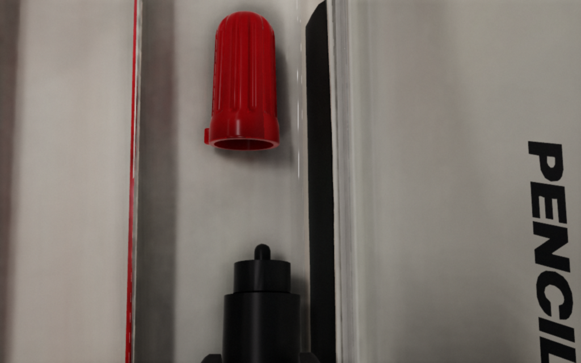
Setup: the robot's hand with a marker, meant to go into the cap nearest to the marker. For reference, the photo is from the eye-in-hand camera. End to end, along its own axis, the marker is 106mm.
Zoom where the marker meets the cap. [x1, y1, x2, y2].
[100, 53, 410, 363]
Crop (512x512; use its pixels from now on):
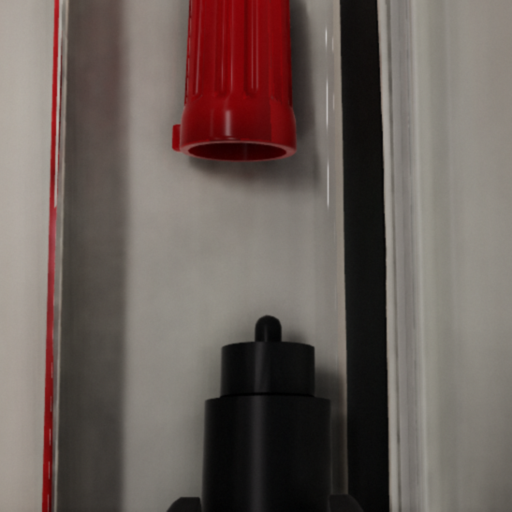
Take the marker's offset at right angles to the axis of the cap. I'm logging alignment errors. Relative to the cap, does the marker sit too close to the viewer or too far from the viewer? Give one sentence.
It sits too close to the viewer.
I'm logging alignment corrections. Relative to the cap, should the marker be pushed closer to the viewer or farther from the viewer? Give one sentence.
It should be pushed farther from the viewer.
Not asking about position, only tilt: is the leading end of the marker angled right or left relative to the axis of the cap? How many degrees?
0°
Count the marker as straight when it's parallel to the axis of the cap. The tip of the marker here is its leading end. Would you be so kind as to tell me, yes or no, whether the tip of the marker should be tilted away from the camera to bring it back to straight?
No
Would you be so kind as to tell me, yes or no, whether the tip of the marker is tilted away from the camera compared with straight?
Yes
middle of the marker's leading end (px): (268, 315)
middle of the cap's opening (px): (237, 152)
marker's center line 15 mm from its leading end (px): (267, 419)
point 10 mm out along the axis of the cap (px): (237, 216)
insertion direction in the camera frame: [0.00, -0.99, 0.11]
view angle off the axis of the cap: 80°
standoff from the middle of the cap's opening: 24.9 mm
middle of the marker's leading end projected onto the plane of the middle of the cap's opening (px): (269, 149)
